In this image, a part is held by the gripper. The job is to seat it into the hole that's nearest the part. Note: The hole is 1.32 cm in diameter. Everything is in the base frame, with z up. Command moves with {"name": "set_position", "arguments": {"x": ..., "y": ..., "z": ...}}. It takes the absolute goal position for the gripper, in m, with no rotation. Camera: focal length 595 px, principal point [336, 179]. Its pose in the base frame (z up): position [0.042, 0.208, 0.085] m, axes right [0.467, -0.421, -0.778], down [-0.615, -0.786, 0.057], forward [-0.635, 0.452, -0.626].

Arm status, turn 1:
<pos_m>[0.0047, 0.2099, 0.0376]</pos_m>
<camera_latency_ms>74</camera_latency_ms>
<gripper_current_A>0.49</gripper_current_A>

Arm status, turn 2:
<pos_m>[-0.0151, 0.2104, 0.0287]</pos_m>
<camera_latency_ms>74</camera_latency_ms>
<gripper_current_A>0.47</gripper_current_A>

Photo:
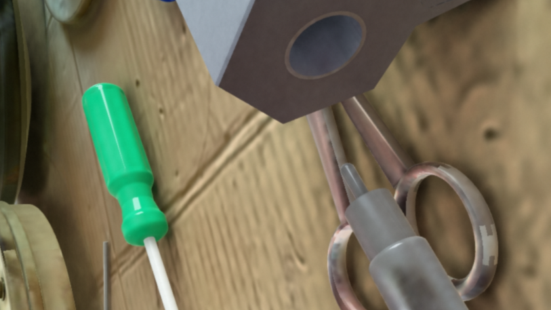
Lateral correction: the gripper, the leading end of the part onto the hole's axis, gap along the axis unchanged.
{"name": "set_position", "arguments": {"x": -0.0079, "y": 0.2104, "z": 0.0266}}
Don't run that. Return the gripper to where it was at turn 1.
{"name": "set_position", "arguments": {"x": 0.0047, "y": 0.2099, "z": 0.0376}}
